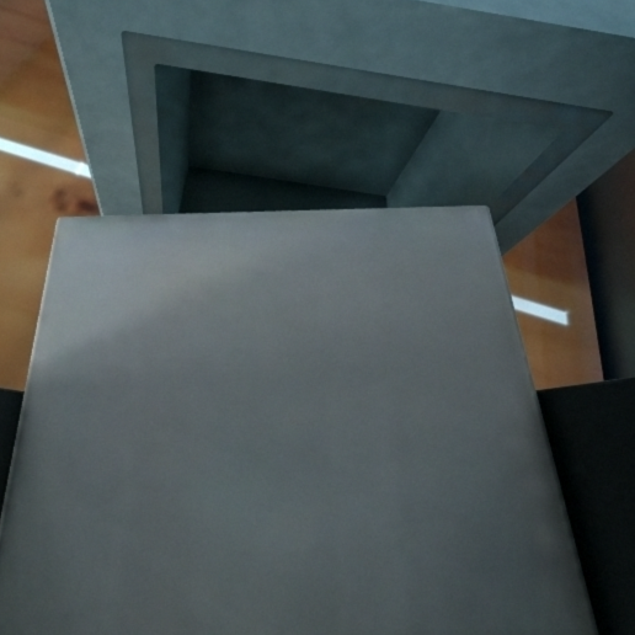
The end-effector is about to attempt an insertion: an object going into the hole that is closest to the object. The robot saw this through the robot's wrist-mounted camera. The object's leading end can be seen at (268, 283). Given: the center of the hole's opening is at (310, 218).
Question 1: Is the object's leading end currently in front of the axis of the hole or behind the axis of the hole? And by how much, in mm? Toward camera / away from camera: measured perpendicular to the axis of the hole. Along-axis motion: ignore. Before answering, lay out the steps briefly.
Leading end at (268, 283), hole at (310, 218)
Gap along the axis ≈ 13.4 mm
Pushed straight in, it lands at (272, 227)
Its miss has a component of 10.7 px away from the viewer
Scale that way ≈ 2.77 px/mm
Offset = 10.7 / 2.77 = 3.9 mm
Answer: behind, 3.9 mm
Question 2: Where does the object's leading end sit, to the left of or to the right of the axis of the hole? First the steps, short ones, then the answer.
Leading end at (268, 283), hole at (310, 218)
Gap along the axis ≈ 13.4 mm
Pushed straight in, it lands at (272, 227)
Its miss has a component of 37.7 px to the left
Scale that way ≈ 4.87 px/mm
Offset = 37.7 / 4.87 = 7.7 mm
Answer: left
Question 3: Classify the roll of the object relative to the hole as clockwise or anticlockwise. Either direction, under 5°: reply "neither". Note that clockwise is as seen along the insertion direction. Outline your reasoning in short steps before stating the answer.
Across its leading end, its midline runs from (120, 286) to (421, 280)
Matched to the hole, that would run from (115, 278) to (412, 288)
So it's rolled about 9° anticlockwise
Answer: anticlockwise
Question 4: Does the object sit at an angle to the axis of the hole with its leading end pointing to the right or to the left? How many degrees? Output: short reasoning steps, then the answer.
Leading end at (268, 283)
50 mm back along its center line: (276, 599)
If it were straight, that would be at (242, 607)
The difference has a component of 32.5 px to the right
At about 7.01 px/mm, that's 32.5 / 7.01 = 4.6 mm
Its rear end leans asin(4.6 / 50) = 5° that way, so its leading end points to the left
Answer: left, 5°
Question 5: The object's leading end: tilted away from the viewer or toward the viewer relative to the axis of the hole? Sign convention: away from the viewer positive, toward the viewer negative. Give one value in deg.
-8
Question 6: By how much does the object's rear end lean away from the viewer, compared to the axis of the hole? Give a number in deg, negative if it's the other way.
8
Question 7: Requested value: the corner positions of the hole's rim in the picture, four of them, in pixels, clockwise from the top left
(154, 63), (564, 129), (395, 301), (165, 268)
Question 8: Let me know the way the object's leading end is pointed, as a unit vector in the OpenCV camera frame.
[0.00, -0.91, 0.42]
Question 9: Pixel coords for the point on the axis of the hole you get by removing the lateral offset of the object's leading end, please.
(309, 276)
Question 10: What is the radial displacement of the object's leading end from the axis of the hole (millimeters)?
8.6 mm
